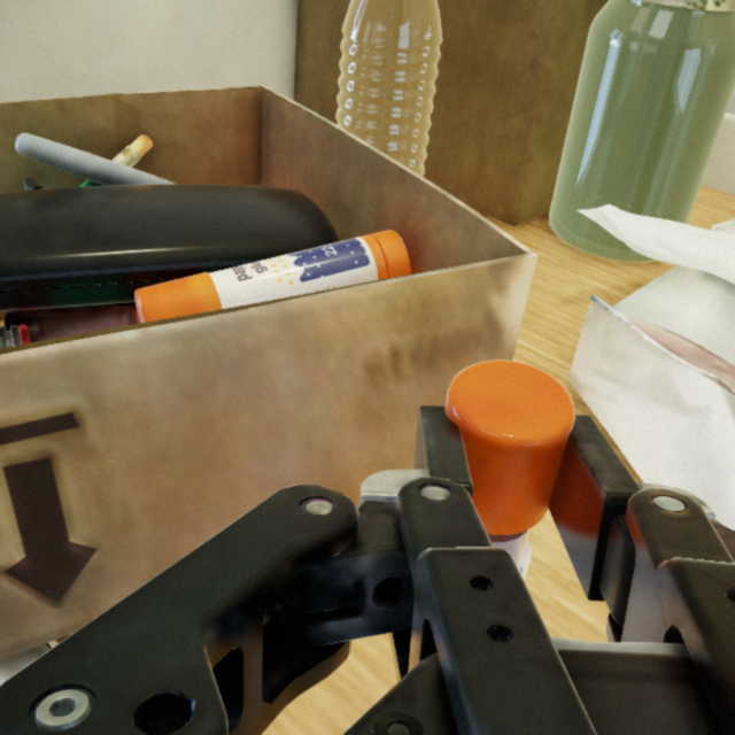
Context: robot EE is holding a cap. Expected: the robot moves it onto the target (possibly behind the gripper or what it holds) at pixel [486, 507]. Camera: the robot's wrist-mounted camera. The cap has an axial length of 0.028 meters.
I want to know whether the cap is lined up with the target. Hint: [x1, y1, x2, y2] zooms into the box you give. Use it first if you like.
[370, 350, 610, 590]
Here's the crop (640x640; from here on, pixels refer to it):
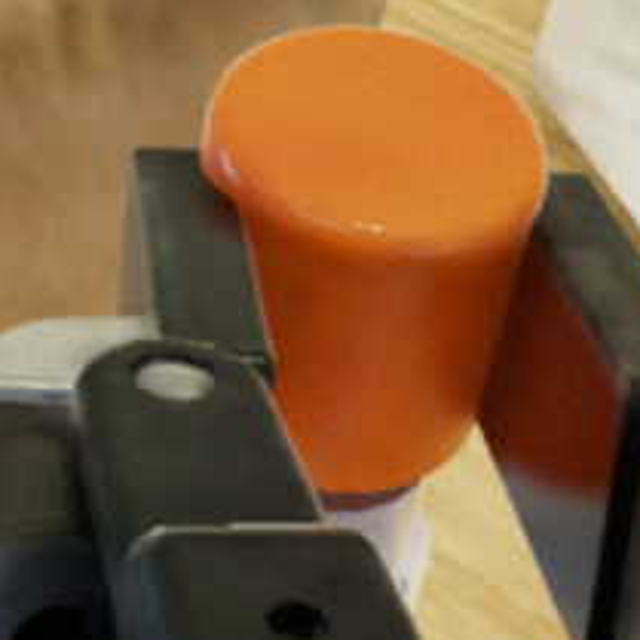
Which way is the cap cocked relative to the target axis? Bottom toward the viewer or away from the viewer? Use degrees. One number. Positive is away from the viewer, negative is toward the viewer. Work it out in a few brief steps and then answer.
Bottom at (322, 369)
20 mm back along its center line: (363, 199)
If it were straight, that would be at (367, 183)
The difference has a component of 14.8 px toward the viewer
At about 7.49 px/mm, that's 14.8 / 7.49 = 2.0 mm
Its top leans asin(2.0 / 20) = 6° that way, so its bottom points away from the viewer
Final answer: +6
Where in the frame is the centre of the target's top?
(311, 419)
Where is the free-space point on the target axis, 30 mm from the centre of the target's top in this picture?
(378, 142)
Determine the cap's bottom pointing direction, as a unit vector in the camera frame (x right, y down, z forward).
[-0.06, 0.77, 0.64]
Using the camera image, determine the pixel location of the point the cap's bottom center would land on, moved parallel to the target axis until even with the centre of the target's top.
(310, 420)
